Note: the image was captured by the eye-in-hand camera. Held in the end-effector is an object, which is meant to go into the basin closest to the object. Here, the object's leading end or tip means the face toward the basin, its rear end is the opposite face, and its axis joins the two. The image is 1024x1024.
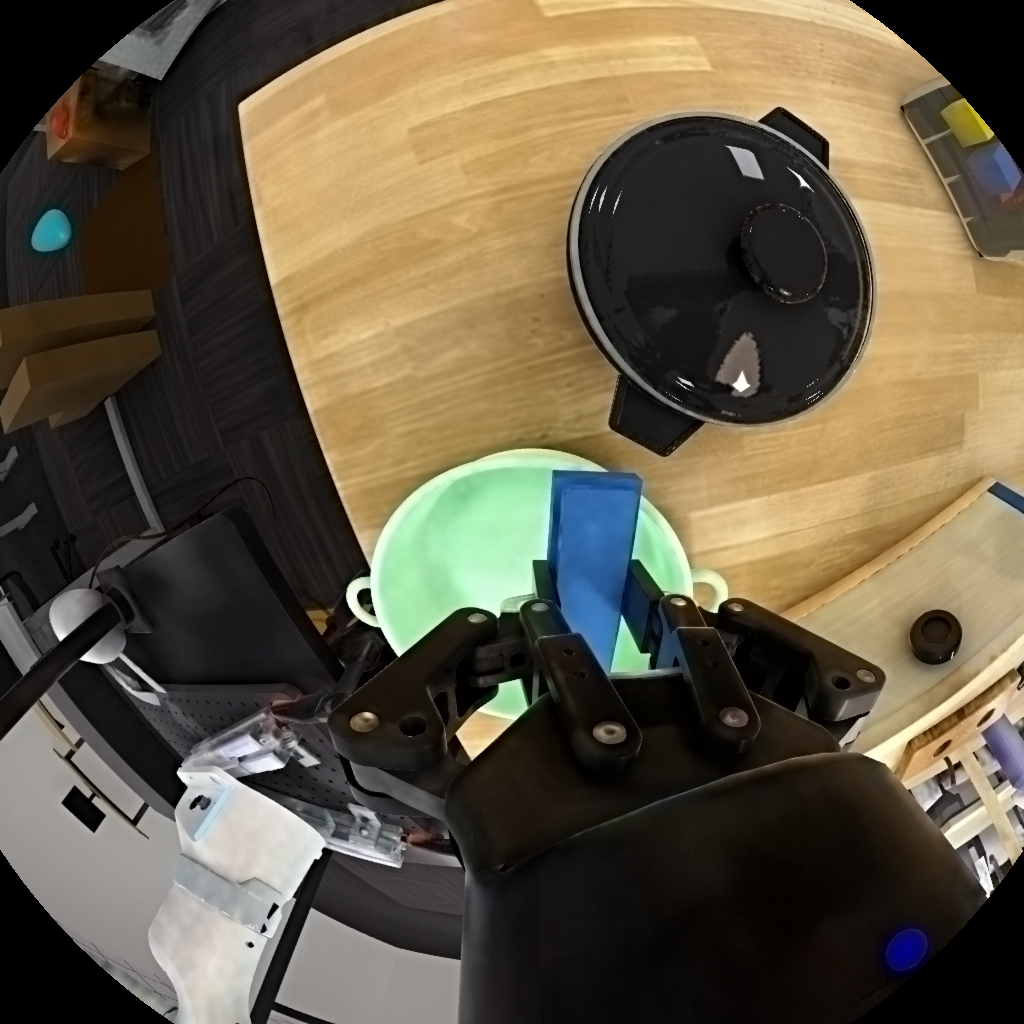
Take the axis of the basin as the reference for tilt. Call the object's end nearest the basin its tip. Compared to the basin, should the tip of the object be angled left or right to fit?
Right.
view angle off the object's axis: 32.3 deg
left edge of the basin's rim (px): (378, 605)
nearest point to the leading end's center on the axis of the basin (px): (524, 630)
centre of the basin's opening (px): (526, 619)
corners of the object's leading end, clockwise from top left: (552, 469), (635, 472), (604, 669), (537, 670)
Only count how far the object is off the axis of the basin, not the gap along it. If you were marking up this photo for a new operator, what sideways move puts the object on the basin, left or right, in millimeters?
Left, 23.7 mm
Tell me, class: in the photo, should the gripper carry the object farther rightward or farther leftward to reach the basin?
It should carry it farther leftward.
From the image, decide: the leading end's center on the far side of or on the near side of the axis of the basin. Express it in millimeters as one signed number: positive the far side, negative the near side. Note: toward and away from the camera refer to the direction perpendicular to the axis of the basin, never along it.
-27.1
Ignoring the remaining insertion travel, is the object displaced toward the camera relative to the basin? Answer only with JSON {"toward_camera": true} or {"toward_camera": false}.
{"toward_camera": true}
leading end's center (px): (583, 583)
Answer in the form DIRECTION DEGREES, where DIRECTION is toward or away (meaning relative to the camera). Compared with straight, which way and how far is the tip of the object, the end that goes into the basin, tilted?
away 3.2
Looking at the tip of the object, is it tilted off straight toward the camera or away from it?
Away
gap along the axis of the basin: 8.0 mm
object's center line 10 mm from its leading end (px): (587, 596)
